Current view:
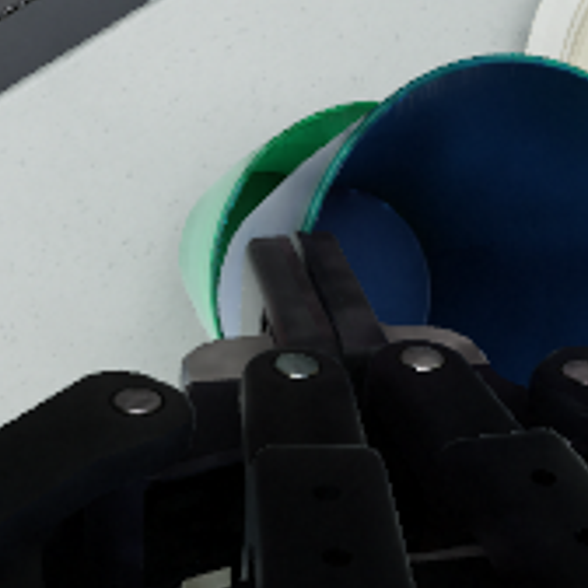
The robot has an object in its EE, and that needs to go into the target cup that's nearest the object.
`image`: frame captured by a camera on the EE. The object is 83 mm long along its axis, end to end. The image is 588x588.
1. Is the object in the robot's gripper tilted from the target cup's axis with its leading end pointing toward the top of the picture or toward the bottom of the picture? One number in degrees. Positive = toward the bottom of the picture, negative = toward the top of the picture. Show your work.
Leading end at (328, 294)
50 mm back along its center line: (431, 301)
If it were straight, that would be at (429, 320)
The difference has a component of 19.2 px toward the top of the picture
At about 5.58 px/mm, that's 19.2 / 5.58 = 3.4 mm
Its tail end leans asin(3.4 / 50) = 4° that way, so its leading end points toward the bottom of the picture
Answer: 4

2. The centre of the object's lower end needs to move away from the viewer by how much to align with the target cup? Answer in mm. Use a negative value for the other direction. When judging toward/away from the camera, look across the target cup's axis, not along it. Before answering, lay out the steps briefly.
Leading end at (328, 294), target cup at (376, 275)
Gap along the axis ≈ 3.6 mm
Pushed straight in, it lands at (322, 293)
Its miss has a component of 48.4 px toward the viewer
Scale that way ≈ 4.05 px/mm
Offset = 48.4 / 4.05 = 12.0 mm
Answer: 12.0

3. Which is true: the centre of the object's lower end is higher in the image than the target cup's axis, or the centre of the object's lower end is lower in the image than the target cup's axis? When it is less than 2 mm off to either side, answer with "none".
Lower
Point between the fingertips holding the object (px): (288, 294)
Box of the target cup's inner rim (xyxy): [216, 107, 518, 437]
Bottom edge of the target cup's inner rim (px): (337, 437)
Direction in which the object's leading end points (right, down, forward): [-0.15, 0.11, 0.98]
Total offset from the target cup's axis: 13.7 mm
